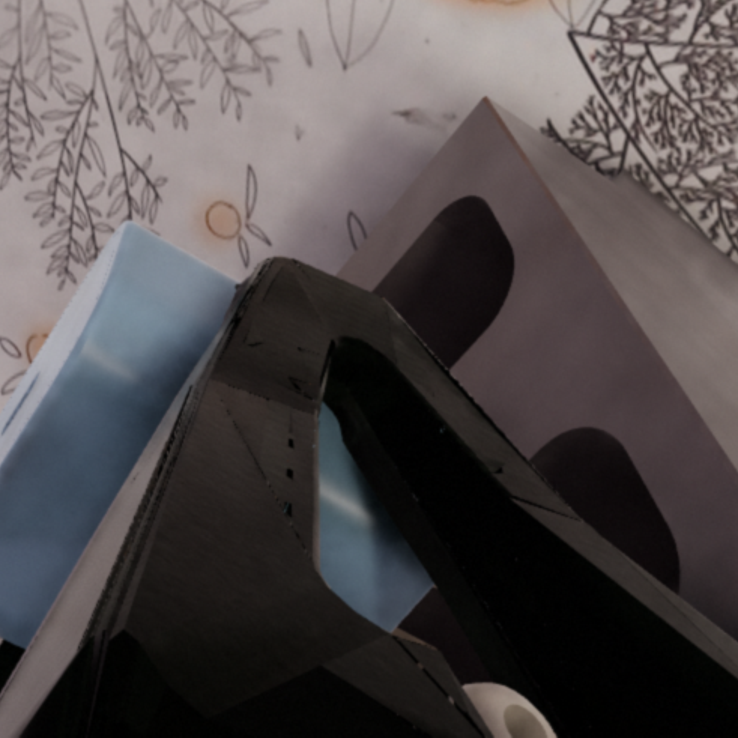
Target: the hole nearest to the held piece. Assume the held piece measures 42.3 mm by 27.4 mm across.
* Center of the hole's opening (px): [502, 621]
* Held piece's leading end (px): [472, 638]
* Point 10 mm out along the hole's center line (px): [436, 591]
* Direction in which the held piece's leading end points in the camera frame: [0.85, 0.49, 0.21]
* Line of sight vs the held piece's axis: 61°
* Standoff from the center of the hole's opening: 3.1 mm
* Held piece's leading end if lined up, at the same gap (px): [482, 612]
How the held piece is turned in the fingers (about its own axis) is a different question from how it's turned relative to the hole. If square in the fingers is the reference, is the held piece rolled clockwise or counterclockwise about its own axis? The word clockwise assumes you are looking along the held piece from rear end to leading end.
Counterclockwise
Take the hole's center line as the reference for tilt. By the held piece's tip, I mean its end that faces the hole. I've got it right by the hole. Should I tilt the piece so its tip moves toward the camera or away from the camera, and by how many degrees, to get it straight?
Tip away from the camera, 9°
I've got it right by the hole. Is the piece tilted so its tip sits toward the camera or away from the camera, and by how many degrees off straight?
Tip toward the camera, 9°
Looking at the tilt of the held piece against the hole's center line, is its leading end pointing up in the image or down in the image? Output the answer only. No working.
Down
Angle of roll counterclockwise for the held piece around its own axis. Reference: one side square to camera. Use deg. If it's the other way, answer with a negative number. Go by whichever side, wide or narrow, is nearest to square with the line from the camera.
-35
